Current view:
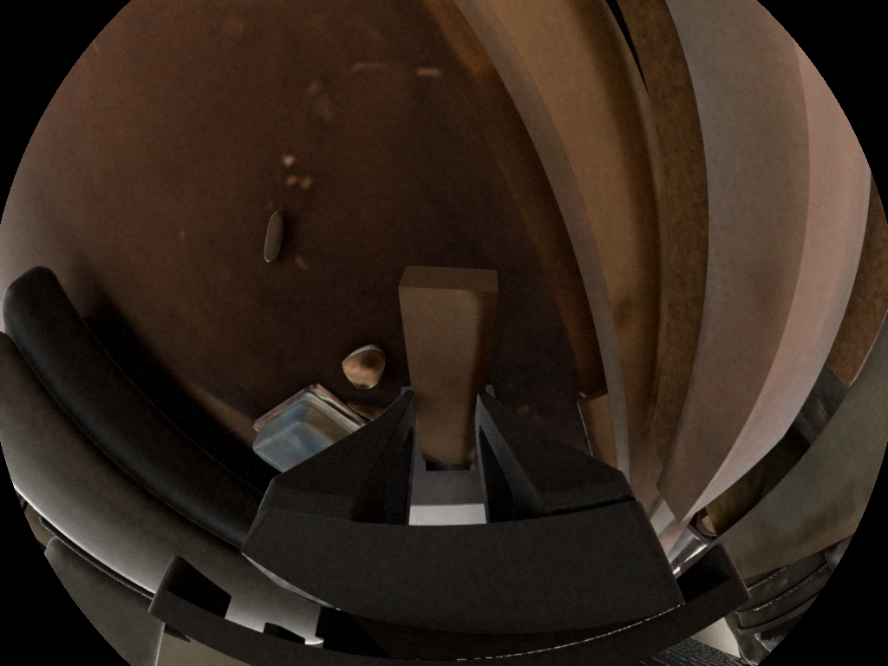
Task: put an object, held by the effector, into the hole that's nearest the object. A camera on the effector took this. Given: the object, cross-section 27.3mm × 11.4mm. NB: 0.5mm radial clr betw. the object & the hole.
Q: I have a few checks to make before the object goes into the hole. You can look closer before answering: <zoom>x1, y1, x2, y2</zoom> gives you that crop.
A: <zoom>330, 280, 560, 510</zoom>
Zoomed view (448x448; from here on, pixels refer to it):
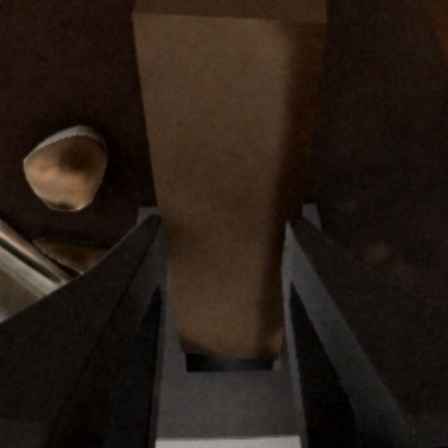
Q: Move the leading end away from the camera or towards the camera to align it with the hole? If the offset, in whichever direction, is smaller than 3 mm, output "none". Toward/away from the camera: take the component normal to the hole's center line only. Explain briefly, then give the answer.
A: Leading end at (231, 338), hole at (231, 354)
Gap along the axis ≈ 9.0 mm
Pushed straight in, it lands at (230, 355)
Its miss has a component of 1.4 px towards the camera
Scale that way ≈ 2.79 px/mm
Offset = 1.4 / 2.79 = 0.5 mm
Final answer: none
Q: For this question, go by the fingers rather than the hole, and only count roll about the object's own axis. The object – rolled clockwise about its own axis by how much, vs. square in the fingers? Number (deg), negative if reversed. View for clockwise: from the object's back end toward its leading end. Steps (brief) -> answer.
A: Across its leading end, its midline runs from (183, 334) to (279, 342)
Square in the fingers, that would run from (183, 339) to (279, 337)
So it's rolled about 7° clockwise
Final answer: 7
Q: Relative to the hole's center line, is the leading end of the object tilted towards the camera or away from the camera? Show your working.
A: Leading end at (231, 338)
50 mm back along its center line: (231, 241)
If it were straight, that would be at (235, 214)
The difference has a component of 24.8 px towards the camera
At about 3.22 px/mm, that's 24.8 / 3.22 = 7.7 mm
Its back end leans asin(7.7 / 50) = 9° that way, so its leading end points away from the camera
Final answer: Away
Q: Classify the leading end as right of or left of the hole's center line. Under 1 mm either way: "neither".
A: neither
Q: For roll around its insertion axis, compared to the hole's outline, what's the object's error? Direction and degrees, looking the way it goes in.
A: Clockwise 8°
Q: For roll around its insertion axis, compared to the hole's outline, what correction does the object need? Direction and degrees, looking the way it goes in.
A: Counterclockwise 8°
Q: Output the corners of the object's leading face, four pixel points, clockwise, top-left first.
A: (186, 317), (280, 324), (278, 360), (180, 352)
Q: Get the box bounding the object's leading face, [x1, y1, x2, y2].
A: [180, 317, 280, 360]
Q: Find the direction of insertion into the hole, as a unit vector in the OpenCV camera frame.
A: [-0.01, 0.83, 0.56]
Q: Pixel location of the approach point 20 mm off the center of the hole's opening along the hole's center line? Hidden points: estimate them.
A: (233, 315)
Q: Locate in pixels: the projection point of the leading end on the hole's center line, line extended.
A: (232, 337)
